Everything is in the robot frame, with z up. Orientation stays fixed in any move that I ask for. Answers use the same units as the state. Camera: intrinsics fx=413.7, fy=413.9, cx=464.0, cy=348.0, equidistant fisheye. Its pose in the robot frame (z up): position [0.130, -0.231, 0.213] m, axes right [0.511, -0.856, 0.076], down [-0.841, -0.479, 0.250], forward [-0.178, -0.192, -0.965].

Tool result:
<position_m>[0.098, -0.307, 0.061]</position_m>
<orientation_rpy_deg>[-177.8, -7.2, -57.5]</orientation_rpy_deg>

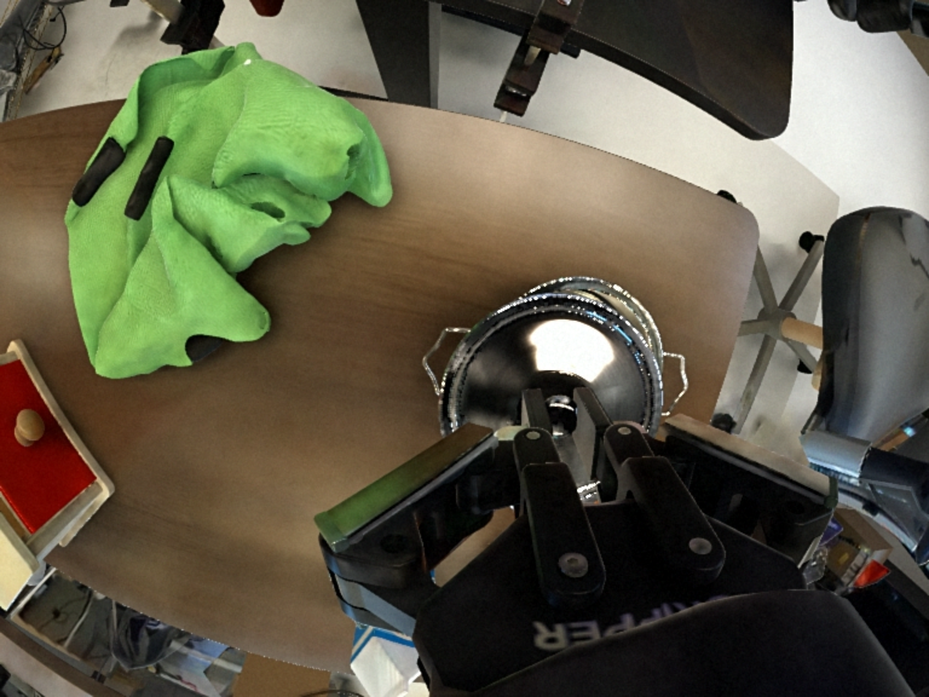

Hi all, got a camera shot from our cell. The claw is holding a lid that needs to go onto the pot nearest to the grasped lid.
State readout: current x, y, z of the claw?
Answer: [0.098, -0.307, 0.061]
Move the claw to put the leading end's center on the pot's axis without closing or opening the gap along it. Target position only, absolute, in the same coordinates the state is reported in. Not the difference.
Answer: [0.111, -0.320, 0.061]
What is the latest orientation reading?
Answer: [-177.8, -7.2, -57.5]
